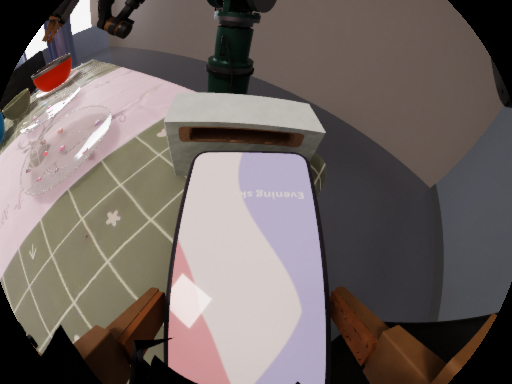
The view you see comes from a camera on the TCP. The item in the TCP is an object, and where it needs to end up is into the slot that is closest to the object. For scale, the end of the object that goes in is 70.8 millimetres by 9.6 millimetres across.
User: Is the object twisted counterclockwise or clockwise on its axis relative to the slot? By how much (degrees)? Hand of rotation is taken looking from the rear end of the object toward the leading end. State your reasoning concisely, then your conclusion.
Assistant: Across its leading end, its midline runs from [202, 154] to [299, 156]
Matched to the slot, that would run from [201, 149] to [297, 160]
So it's rolled about 9° counterclockwise
=> counterclockwise, 9°
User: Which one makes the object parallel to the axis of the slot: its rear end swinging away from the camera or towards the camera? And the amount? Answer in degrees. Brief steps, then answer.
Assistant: If it were straight, the object would be seen about 45° from end-on
It's seen about 46° from end-on
Its rear end leans 46 - 45 = 1° away from the camera, so its leading end points towards the camera
=> towards, 1°
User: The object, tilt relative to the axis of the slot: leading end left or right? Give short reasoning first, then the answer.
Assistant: Leading end at [250, 154]
50 mm back along its center line: [248, 232]
If it were straight, that would be at [260, 231]
The difference has a component of 11.9 px left
At about 2.14 px/mm, that's 11.9 / 2.14 = 5.6 mm
Its rear end leans asin(5.6 / 50) = 6° that way, so its leading end points right
=> right
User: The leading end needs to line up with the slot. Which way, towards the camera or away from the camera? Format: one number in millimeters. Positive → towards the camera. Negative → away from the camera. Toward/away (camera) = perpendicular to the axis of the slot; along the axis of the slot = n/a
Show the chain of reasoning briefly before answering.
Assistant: Leading end at [250, 154], slot at [243, 135]
Gap along the axis ≈ 16.1 mm
Pushed straight in, it lands at [248, 137]
Its miss has a component of 2.5 px away from the camera
Scale that way ≈ 1.14 px/mm
Offset = 2.5 / 1.14 = 2.2 mm
=> 2.2
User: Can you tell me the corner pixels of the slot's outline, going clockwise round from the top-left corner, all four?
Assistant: [188, 127], [296, 134], [291, 145], [189, 140]
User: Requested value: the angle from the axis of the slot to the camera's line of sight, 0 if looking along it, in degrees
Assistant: 39°
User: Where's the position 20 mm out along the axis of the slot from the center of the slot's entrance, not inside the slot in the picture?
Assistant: [245, 157]
